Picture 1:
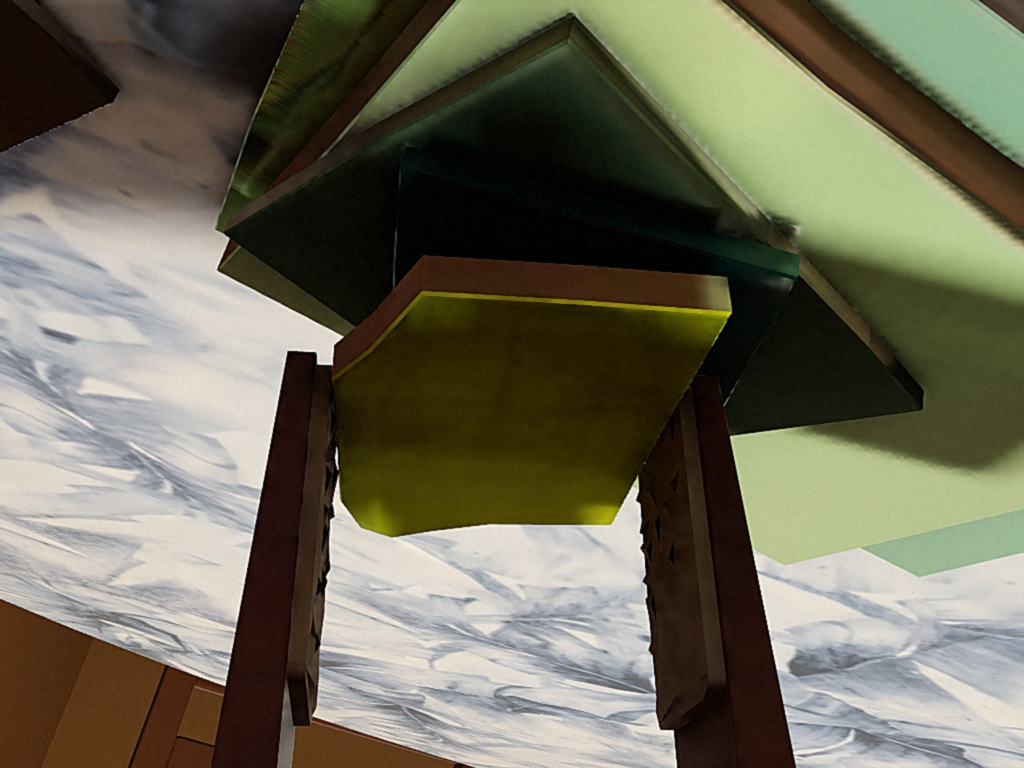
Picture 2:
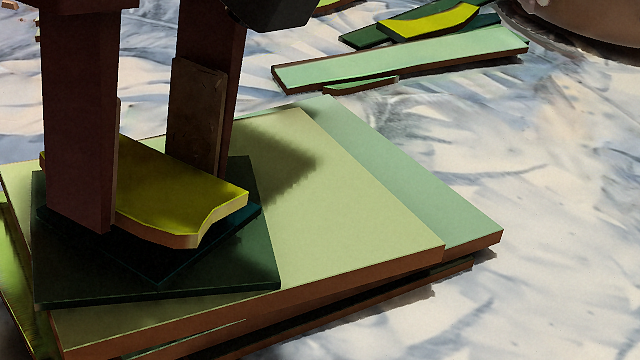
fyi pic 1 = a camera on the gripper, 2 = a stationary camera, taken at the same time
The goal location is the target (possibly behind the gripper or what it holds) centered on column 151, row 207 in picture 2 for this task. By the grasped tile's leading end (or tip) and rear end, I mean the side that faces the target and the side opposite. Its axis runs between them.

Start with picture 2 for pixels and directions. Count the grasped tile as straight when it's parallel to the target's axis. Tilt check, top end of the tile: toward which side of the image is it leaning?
Right
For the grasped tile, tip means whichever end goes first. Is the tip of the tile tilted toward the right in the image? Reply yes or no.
no
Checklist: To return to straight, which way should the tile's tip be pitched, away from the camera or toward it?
The tip should be pitched 11.9° away from the camera.
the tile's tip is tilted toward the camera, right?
yes
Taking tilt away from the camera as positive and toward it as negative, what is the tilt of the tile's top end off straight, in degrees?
+11.9°
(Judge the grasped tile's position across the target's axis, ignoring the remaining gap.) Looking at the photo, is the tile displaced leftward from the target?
Yes
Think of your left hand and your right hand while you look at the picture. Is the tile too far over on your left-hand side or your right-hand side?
It's too far over on the left-hand side.
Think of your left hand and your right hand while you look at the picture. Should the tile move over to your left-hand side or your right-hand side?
It should move over to the right-hand side.
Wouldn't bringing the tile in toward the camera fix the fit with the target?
No
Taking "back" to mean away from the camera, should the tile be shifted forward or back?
back
